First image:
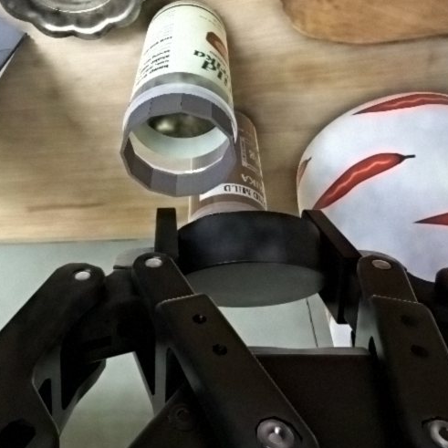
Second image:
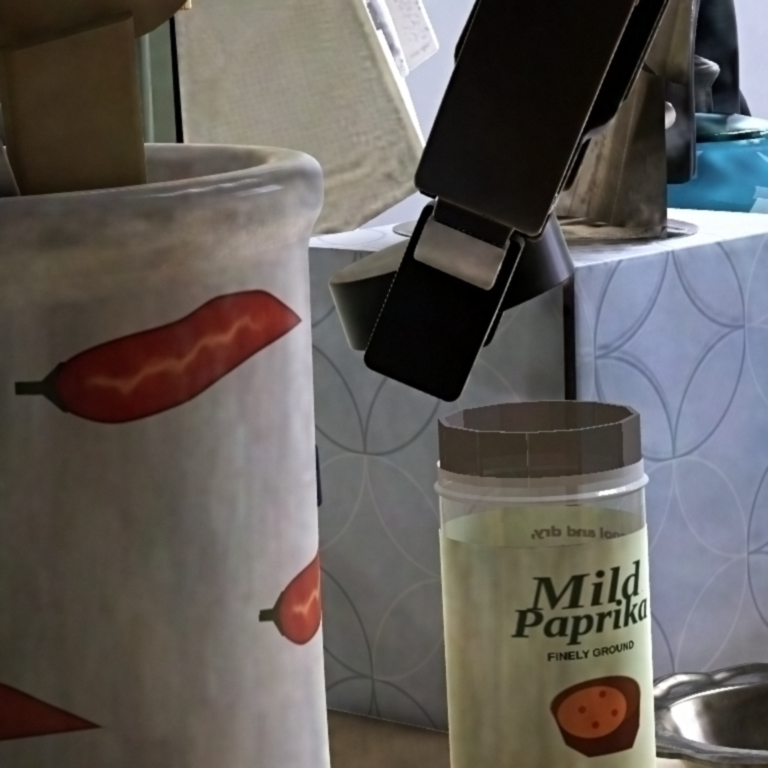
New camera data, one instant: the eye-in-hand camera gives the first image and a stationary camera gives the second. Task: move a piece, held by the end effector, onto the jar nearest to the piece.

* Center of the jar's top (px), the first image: [177, 156]
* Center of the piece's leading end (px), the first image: [243, 241]
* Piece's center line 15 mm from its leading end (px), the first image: [248, 286]
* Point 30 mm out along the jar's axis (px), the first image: [173, 217]
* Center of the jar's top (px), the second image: [538, 416]
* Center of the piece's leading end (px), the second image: [462, 308]
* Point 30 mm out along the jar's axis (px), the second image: [533, 283]
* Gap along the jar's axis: 27.8 mm
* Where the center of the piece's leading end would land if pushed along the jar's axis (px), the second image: [467, 435]
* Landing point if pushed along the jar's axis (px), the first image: [237, 184]
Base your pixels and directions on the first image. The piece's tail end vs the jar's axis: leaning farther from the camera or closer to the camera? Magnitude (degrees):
Farther, 17°
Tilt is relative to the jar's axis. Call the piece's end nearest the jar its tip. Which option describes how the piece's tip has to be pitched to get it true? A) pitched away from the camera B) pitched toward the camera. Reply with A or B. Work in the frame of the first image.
A
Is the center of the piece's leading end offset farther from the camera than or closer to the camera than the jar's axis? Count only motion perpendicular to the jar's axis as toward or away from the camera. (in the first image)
Farther
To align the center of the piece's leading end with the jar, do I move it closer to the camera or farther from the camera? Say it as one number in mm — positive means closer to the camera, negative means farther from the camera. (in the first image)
15.0
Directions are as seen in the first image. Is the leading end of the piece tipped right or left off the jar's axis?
Left
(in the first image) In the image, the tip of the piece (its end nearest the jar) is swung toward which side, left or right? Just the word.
left
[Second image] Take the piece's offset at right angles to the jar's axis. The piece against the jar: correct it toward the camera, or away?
away
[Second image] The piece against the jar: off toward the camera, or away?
toward the camera
